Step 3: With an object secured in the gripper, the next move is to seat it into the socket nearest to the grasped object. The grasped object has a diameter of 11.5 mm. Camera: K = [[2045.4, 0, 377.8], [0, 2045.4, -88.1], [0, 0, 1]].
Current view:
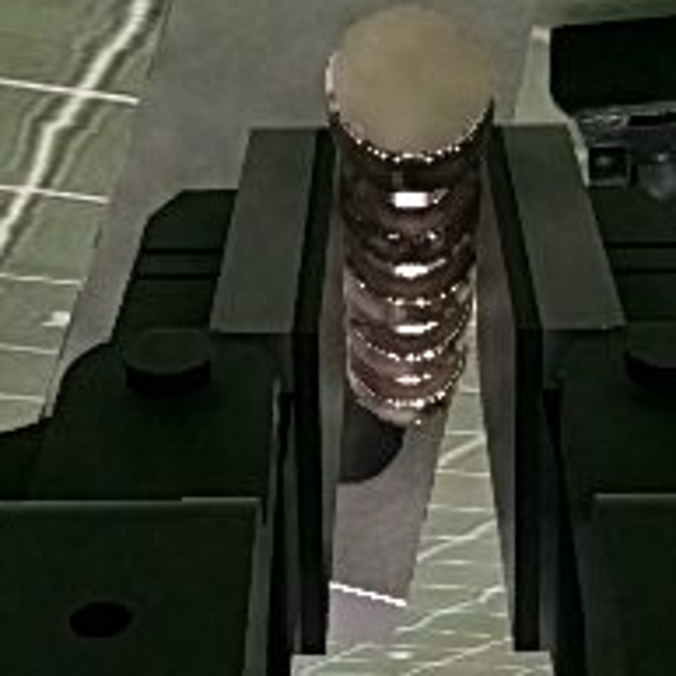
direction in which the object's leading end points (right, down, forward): [0.01, 0.47, 0.88]

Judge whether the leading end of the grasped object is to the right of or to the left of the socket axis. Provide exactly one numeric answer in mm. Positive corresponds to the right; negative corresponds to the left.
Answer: 6
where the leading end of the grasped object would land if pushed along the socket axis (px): (405, 391)
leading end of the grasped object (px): (406, 388)
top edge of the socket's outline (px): (345, 362)
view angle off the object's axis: 15.0 deg

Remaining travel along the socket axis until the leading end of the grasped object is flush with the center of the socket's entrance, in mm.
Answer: Unclear from nearly end-on: about 0 to 14 mm. A side view would settle it.

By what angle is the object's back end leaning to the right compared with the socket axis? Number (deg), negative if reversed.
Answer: -3.5

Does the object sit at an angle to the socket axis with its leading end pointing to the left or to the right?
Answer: right
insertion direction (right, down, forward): [-0.05, 0.46, 0.89]

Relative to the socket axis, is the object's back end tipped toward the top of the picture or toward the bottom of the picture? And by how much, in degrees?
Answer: 0.8 deg up
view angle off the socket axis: 13.4 deg

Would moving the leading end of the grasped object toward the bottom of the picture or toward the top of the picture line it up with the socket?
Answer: down

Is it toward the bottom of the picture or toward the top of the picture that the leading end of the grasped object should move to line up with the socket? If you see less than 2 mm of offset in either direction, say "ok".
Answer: down
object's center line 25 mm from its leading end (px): (407, 316)
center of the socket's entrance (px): (344, 422)
